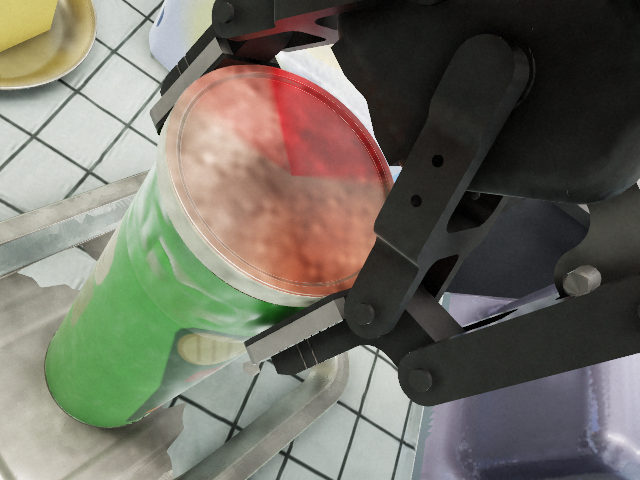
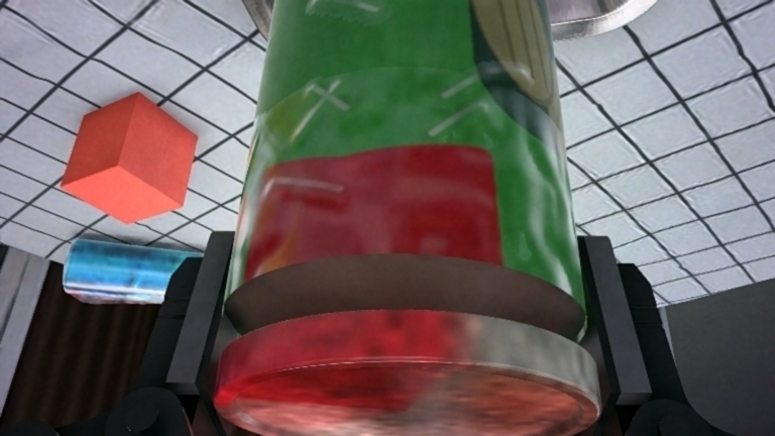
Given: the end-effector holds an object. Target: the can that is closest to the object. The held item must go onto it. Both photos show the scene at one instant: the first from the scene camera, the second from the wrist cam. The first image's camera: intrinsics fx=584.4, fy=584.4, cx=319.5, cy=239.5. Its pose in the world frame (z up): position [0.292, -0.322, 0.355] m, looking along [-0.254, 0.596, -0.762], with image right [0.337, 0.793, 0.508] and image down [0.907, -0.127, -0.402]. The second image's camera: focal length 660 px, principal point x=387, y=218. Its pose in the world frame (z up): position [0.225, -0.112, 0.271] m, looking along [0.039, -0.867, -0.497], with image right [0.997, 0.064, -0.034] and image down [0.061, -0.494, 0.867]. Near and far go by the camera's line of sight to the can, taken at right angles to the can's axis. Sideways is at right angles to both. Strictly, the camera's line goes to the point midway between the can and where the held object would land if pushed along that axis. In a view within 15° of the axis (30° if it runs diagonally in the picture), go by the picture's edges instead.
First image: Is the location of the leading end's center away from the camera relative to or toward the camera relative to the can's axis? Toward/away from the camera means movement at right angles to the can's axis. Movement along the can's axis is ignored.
Toward
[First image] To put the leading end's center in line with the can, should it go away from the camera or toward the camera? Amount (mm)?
3.5 mm away
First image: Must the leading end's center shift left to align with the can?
No
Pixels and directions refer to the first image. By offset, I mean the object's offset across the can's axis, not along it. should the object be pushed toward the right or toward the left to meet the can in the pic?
toward the right
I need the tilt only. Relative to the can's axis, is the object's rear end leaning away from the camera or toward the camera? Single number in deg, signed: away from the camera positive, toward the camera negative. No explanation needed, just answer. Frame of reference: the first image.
0
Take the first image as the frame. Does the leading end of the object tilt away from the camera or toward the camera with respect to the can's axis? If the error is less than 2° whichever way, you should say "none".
none
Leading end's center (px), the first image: x=281, y=186
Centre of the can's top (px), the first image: x=276, y=196
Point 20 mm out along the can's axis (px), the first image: x=310, y=161
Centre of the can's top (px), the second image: x=403, y=326
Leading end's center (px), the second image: x=406, y=377
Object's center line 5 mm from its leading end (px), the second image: x=405, y=404
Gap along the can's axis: 8.8 mm
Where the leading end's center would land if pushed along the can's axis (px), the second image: x=407, y=332
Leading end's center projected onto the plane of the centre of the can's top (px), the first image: x=267, y=200
